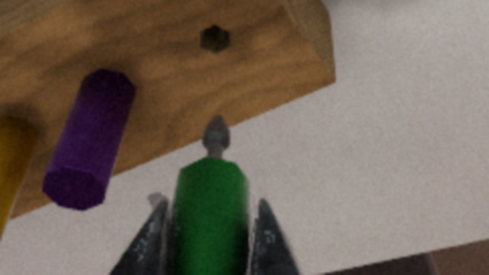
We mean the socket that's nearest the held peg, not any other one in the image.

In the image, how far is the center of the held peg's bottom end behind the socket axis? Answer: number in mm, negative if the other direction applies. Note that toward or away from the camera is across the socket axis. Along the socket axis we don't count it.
0.3

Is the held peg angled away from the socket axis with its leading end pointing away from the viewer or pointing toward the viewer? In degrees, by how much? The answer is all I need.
away, 5.7 deg

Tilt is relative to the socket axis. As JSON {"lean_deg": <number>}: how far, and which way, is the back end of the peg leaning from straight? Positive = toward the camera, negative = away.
{"lean_deg": 5.7}
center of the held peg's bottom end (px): (218, 117)
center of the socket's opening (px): (214, 39)
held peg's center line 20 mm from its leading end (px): (210, 205)

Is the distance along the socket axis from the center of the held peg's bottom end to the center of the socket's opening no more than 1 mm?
no
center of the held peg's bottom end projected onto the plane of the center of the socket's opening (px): (226, 42)
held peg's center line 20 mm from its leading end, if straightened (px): (207, 214)
